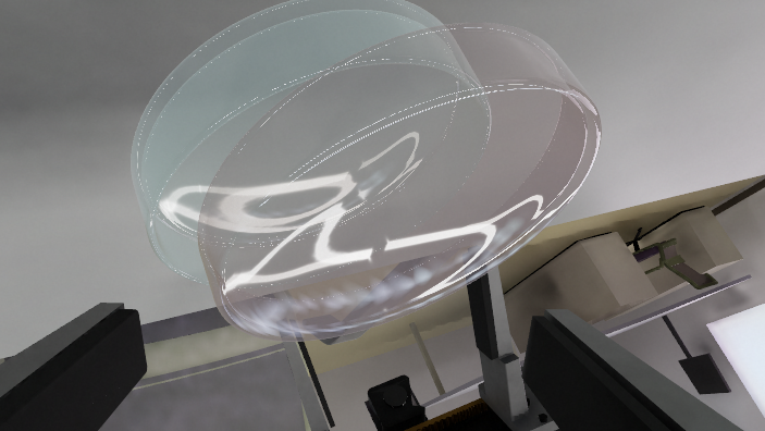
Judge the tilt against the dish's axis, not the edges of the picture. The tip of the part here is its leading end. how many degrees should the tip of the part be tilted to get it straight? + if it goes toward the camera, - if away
+4°
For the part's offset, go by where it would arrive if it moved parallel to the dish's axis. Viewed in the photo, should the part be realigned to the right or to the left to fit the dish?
Left
